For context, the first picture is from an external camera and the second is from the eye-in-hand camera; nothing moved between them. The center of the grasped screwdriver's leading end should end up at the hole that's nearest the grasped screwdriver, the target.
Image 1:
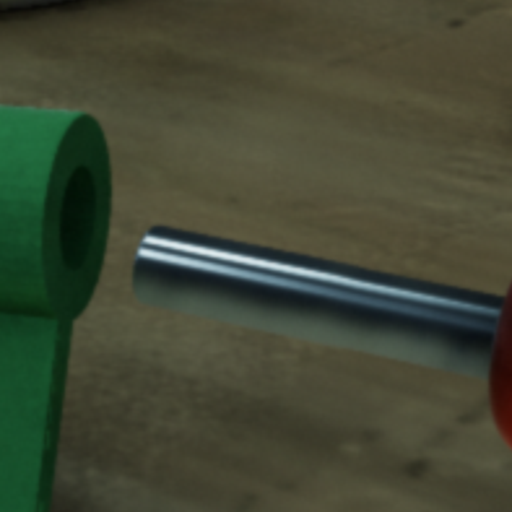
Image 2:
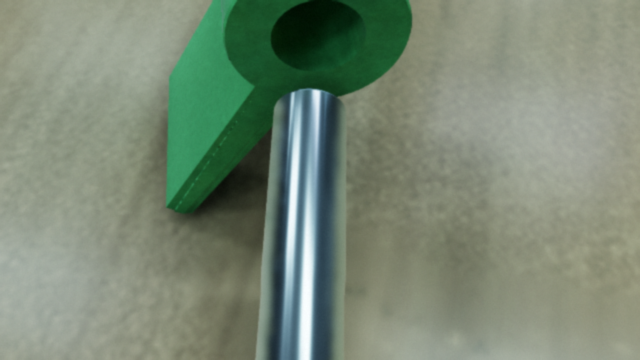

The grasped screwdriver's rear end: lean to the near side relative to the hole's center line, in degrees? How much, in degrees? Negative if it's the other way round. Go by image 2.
-1

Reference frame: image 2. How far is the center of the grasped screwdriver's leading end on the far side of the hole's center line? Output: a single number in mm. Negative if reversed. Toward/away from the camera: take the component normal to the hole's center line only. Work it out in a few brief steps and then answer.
Image 2: leading end at (310, 110), hole at (318, 37)
Image 1: leading end at (148, 263), hole at (78, 218)
Let g be the gap along the axis, d the offset away from image 2's camera, and s the offset to the right in image 2
s ≈ -2.8 mm
In image 2 it looks 10.3 mm out along the axis: 0.69 g + 0.72 d + 0.01 s = 10.3
In image 1 it looks 5.2 mm across the axis (down is positive): 0.81 d - 0.58 s = 5.2
Solving: g = 10.4 mm, d = 4.4 mm
Answer: 4.4

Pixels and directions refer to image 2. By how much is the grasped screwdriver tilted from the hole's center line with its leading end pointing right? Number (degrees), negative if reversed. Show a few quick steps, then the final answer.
Leading end at (310, 110)
30 mm back along its center line: (303, 299)
If it were straight, that would be at (335, 294)
The difference has a component of 31.9 px left
At about 8.07 px/mm, that's 31.9 / 8.07 = 4.0 mm
Its rear end leans asin(4.0 / 30) = 8° that way, so its leading end points right
Answer: 8

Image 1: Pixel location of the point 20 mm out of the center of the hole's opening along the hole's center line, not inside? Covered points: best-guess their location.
(221, 232)

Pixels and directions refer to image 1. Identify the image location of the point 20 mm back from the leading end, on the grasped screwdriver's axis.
(288, 294)

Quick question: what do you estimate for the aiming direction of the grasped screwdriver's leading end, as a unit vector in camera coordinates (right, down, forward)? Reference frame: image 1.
[-0.87, -0.16, 0.46]

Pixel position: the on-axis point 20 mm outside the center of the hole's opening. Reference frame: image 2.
(334, 140)

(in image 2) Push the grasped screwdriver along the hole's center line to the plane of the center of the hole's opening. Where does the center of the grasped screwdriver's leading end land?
(303, 60)

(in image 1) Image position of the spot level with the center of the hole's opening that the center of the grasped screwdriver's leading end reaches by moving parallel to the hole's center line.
(75, 256)
